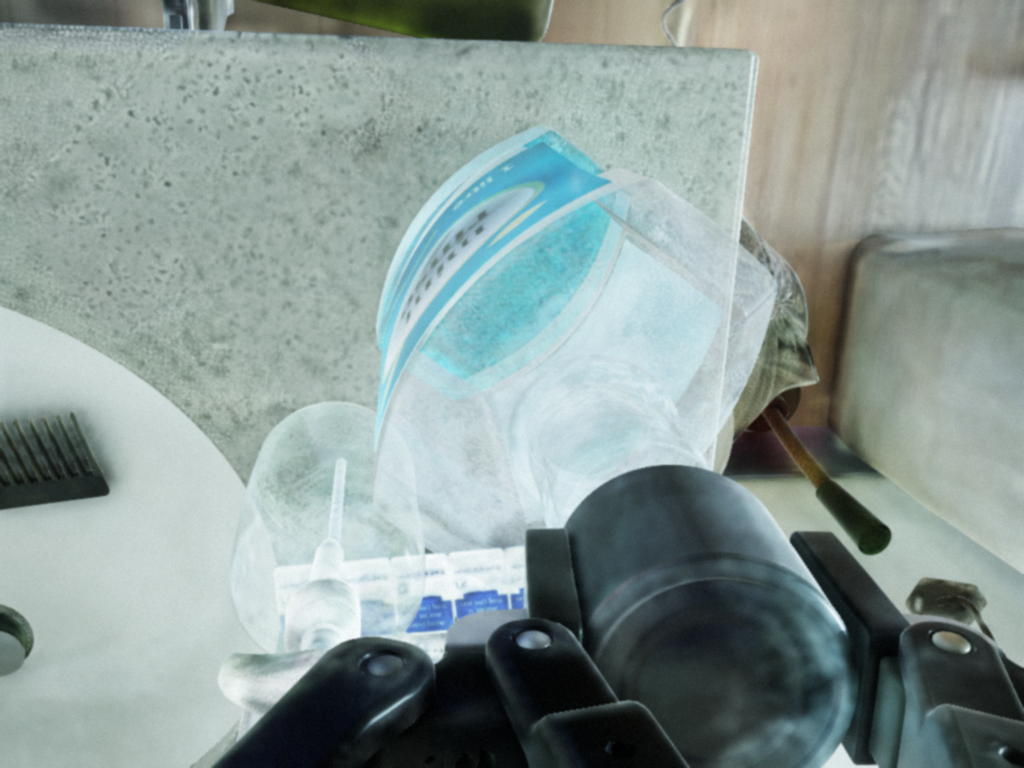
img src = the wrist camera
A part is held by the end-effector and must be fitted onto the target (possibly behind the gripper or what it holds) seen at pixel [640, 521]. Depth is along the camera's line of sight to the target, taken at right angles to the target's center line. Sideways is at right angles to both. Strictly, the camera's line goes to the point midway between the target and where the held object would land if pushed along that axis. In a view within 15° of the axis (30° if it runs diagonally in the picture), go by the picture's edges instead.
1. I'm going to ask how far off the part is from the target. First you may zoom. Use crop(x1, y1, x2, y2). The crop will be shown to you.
crop(370, 208, 930, 768)
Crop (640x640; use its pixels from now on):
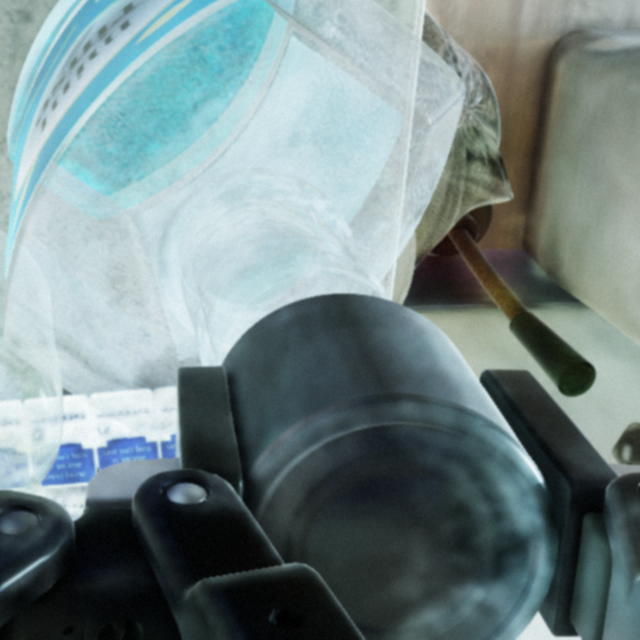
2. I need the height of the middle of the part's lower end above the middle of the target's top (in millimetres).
20.0
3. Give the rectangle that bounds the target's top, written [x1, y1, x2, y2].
[213, 269, 402, 441]
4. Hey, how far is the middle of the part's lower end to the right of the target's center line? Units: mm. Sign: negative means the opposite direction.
0.2
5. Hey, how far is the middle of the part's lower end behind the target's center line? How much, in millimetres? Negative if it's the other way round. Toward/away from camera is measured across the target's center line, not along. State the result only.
-0.2
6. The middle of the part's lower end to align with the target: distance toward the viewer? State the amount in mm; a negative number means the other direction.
-0.2
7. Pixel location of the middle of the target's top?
(308, 358)
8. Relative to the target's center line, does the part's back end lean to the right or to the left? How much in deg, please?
3° left
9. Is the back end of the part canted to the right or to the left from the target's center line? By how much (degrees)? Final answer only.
3° left
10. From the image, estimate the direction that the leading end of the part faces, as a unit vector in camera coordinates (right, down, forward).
[0.00, -0.21, 0.98]
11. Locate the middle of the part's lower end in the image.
(341, 415)
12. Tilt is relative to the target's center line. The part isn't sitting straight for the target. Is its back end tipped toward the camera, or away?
Toward
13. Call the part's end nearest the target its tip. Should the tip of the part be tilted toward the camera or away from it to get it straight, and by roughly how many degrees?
Toward the camera, 11°
